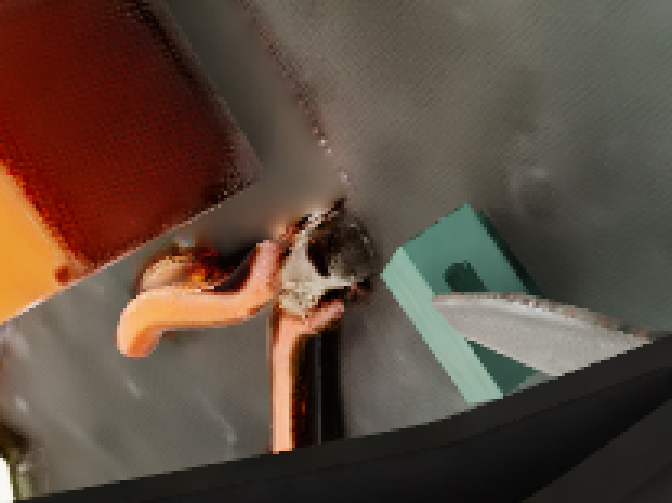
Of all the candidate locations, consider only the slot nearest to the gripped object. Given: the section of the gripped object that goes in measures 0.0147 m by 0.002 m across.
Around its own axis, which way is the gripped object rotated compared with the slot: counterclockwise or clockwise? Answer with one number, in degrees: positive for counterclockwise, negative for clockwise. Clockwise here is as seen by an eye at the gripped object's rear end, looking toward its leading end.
12
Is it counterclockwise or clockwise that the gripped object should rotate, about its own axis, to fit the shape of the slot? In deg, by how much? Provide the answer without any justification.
Clockwise, 12 deg
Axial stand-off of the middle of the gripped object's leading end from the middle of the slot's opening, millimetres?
Hard to tell when looking along the axis: probably 0 to 22 mm. A look from the side would settle it.
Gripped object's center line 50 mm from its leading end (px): (554, 344)
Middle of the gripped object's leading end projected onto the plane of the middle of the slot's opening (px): (445, 318)
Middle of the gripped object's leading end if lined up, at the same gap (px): (485, 304)
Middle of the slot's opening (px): (481, 307)
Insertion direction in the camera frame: [-0.17, 0.12, 0.98]
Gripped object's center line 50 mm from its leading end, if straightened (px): (501, 276)
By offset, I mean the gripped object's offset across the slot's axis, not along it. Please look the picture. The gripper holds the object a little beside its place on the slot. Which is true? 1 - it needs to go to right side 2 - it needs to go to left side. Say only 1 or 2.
1
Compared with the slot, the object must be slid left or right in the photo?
Right
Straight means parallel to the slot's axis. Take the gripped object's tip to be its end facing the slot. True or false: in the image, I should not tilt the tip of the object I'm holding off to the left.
True
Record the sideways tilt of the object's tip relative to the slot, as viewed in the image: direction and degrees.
Left, 8°
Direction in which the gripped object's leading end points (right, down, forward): [-0.31, -0.06, 0.95]
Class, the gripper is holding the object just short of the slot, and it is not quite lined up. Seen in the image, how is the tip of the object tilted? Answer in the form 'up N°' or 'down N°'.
up 10°
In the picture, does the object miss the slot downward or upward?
It misses downward in the picture.
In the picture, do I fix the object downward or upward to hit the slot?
Fix it upward in the picture.
